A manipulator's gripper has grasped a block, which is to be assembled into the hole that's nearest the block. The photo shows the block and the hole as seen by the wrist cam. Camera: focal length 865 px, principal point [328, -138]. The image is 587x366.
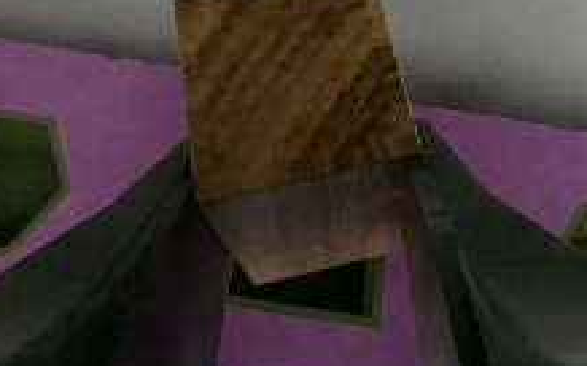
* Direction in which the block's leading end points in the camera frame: [0.05, 0.57, 0.82]

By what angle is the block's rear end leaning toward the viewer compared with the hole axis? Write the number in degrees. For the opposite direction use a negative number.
5

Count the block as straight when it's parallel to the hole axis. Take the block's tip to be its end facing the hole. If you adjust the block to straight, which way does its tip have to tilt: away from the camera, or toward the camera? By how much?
Toward the camera, 5 degrees

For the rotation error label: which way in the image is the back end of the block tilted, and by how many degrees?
Left, 7°

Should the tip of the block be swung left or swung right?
It should be swung left.
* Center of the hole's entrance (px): [307, 227]
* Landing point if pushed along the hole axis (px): [306, 226]
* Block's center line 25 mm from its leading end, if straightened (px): [329, 138]

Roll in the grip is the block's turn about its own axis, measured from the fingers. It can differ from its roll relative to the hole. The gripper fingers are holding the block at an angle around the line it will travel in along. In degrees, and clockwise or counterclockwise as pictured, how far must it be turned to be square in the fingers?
10 degrees, clockwise

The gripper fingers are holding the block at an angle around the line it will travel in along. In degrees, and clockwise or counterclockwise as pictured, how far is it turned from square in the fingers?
10 degrees, counterclockwise

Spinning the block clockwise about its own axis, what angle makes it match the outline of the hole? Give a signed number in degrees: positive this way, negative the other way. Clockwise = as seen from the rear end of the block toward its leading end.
19

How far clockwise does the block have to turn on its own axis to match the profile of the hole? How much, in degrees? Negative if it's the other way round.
19
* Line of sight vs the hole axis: 16 deg
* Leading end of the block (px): [317, 186]
